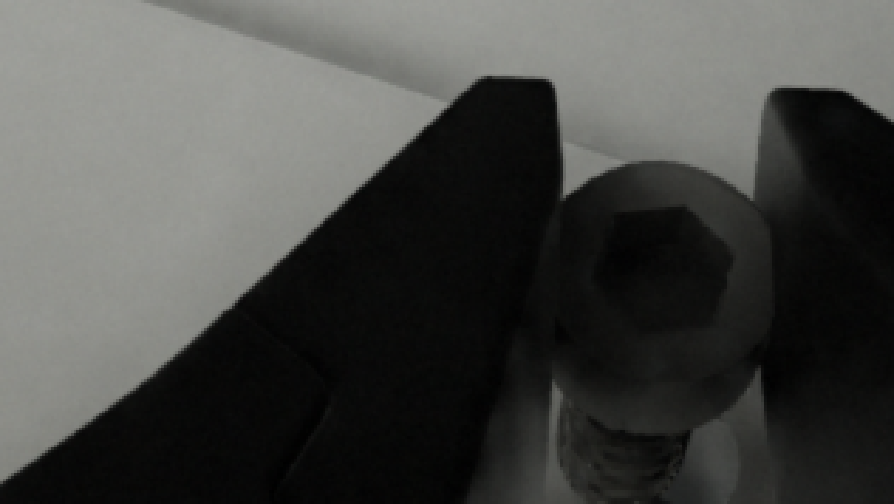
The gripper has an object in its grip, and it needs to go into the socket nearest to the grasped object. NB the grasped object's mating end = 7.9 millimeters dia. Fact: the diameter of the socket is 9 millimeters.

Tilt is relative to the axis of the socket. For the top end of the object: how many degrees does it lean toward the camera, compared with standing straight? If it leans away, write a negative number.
+11°
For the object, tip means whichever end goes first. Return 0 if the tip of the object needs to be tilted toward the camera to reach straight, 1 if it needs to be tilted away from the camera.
0
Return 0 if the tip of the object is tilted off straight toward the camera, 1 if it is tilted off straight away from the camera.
1
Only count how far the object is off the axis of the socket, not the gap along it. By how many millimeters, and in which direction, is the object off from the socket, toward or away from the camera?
5.1 mm toward the camera
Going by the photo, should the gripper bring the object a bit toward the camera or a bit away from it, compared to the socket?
A bit away from the camera, 5.1 mm.
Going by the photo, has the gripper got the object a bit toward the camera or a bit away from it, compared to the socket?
A bit toward the camera, 5.1 mm.
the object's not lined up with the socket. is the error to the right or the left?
to the left
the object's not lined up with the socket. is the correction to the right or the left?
to the right
